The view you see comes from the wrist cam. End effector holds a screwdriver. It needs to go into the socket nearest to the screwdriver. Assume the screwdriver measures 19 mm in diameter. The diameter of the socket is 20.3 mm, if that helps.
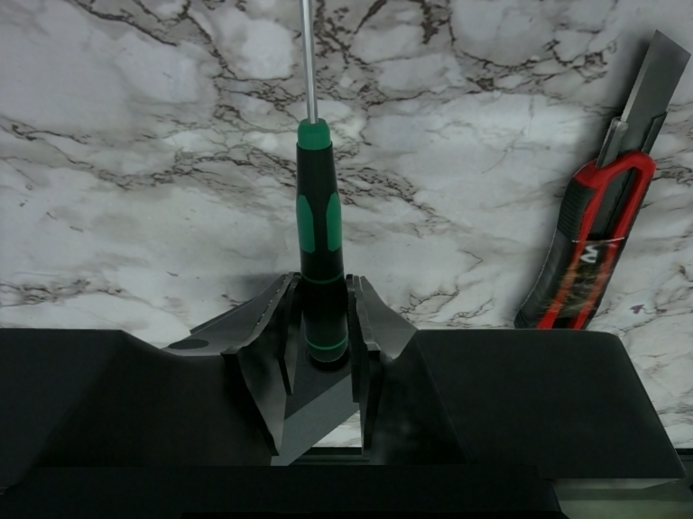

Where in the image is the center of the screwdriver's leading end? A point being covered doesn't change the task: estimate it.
(327, 348)

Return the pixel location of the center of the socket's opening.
(329, 352)

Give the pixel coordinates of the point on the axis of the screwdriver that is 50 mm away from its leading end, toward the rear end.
(322, 264)

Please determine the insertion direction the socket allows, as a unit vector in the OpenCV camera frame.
[0.01, 0.76, 0.65]

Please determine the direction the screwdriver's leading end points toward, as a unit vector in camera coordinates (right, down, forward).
[0.01, 0.77, 0.64]

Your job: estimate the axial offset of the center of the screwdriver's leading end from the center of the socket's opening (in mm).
6.5 mm

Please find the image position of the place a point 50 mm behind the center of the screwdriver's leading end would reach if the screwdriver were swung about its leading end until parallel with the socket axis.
(321, 266)

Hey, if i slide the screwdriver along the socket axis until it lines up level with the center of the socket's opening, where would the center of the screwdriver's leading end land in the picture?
(327, 356)

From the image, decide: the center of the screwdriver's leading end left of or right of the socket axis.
Left

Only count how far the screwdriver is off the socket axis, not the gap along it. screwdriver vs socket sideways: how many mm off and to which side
0.7 mm, left

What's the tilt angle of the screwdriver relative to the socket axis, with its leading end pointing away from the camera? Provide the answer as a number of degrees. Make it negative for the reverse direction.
-1

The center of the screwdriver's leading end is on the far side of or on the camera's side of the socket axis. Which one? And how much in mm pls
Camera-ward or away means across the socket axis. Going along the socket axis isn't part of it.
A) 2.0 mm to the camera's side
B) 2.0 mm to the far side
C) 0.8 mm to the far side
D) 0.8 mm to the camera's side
A

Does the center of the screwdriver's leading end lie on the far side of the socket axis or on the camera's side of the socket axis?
Camera's side
